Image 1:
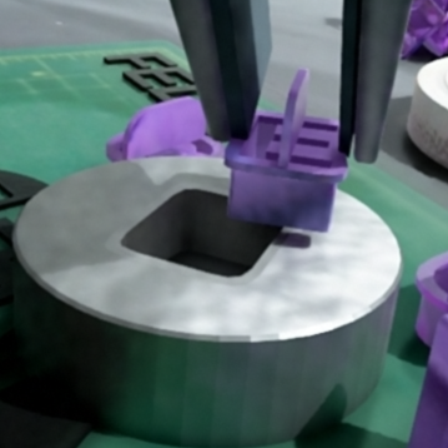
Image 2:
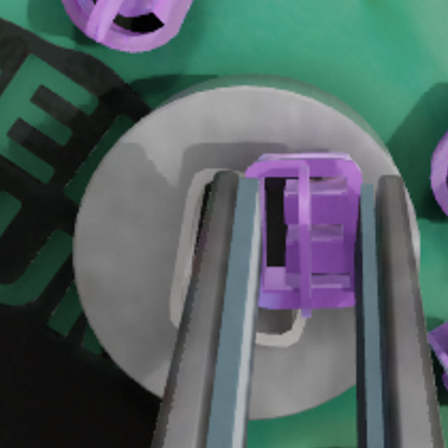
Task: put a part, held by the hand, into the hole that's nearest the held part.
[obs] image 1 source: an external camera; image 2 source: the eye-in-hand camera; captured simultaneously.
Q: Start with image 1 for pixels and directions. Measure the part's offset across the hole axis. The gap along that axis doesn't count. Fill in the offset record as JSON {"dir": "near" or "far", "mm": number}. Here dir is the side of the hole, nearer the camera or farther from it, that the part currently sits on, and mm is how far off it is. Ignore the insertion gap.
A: {"dir": "far", "mm": 8.5}
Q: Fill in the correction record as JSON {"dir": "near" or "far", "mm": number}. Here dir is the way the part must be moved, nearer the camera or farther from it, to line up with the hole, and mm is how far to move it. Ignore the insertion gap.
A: {"dir": "near", "mm": 8.5}
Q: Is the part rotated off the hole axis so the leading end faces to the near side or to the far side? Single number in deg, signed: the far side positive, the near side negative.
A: 1
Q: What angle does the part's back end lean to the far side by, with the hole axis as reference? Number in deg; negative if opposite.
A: -1
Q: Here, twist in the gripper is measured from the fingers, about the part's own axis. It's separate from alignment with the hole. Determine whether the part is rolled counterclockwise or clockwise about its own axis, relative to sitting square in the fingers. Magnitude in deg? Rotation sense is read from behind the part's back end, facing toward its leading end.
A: counterclockwise, 3°
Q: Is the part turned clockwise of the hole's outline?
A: No.
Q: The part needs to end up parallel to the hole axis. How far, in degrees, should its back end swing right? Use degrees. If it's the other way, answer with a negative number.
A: 1
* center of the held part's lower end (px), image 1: (286, 197)
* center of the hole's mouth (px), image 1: (210, 228)
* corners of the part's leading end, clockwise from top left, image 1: (249, 166), (340, 179), (329, 233), (225, 217)
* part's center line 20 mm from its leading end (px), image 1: (297, 95)
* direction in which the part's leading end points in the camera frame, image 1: [-0.07, 0.90, 0.42]
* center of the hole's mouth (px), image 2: (247, 258)
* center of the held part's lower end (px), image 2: (306, 213)
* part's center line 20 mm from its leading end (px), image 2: (305, 253)
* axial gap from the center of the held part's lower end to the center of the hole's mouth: 3.8 mm
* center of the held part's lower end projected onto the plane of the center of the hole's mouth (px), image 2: (306, 207)
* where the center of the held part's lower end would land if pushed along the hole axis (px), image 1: (284, 216)
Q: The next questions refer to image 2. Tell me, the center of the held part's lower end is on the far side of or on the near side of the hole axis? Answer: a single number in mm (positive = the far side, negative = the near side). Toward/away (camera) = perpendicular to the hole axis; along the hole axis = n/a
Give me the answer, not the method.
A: -11.8
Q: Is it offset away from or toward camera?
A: Toward
